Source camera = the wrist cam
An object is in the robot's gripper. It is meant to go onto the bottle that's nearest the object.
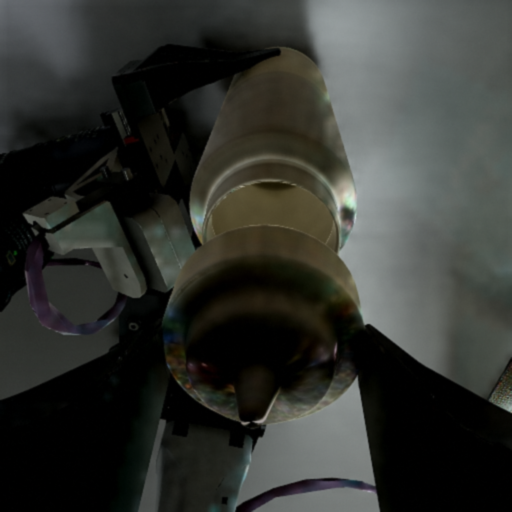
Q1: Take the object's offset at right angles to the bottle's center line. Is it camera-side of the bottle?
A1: No.

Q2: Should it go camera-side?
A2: Yes.

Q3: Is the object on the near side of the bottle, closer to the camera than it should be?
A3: No

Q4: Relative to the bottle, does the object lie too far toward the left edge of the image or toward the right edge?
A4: It lies too far toward the left edge.

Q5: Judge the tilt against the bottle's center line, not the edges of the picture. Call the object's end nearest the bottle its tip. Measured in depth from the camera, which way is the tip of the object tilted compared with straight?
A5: Away from the camera
